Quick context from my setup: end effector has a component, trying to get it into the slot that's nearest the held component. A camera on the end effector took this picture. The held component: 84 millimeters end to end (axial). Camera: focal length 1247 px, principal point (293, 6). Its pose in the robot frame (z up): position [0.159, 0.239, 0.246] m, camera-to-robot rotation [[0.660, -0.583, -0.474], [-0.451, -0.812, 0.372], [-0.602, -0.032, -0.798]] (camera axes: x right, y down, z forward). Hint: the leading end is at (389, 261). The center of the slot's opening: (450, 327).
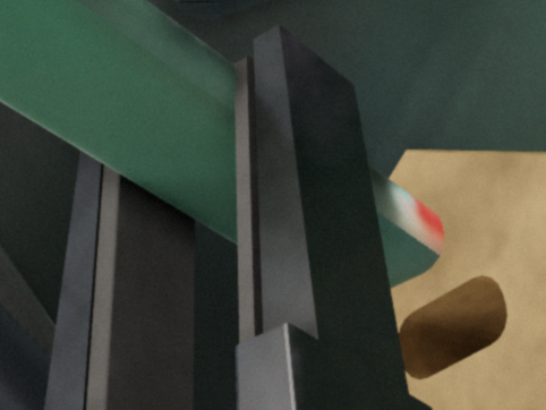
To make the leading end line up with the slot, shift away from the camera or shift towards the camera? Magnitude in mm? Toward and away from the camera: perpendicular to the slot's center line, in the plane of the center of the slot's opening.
Towards, 0.5 mm

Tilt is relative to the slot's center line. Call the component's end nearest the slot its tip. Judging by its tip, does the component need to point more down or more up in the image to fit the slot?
up

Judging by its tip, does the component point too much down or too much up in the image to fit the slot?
down

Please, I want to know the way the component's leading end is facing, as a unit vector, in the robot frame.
[-0.17, -0.47, -0.87]

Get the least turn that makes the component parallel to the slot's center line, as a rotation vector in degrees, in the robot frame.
[8, -9, 3]

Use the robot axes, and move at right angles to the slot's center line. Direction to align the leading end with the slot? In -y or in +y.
-y

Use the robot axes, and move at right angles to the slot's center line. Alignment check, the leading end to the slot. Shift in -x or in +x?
-x

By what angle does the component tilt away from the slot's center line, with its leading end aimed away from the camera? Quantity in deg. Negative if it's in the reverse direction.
+3

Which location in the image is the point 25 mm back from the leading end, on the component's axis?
(282, 190)

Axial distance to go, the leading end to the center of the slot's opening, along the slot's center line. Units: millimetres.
15.7 mm

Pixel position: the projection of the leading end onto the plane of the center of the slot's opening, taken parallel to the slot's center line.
(458, 281)
